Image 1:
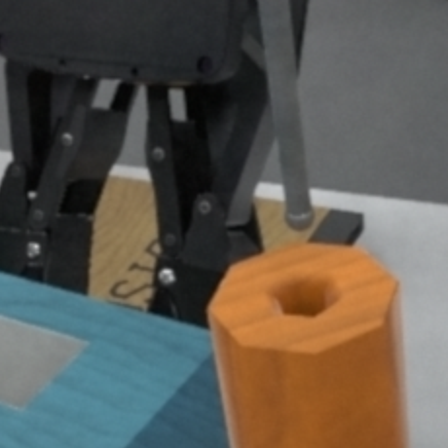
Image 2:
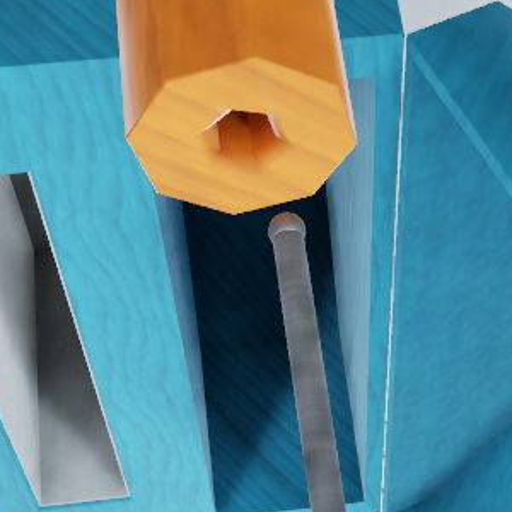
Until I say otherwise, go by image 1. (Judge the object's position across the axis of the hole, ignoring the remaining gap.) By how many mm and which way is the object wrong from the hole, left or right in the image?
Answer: 0.6 mm right
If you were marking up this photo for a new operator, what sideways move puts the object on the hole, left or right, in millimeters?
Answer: Left, 0.6 mm
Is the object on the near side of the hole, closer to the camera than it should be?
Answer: Yes
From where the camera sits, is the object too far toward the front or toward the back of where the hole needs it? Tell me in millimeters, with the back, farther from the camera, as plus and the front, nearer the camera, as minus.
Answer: -4.0 mm
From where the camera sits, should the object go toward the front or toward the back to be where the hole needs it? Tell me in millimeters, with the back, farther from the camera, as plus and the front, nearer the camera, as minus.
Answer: +4.0 mm
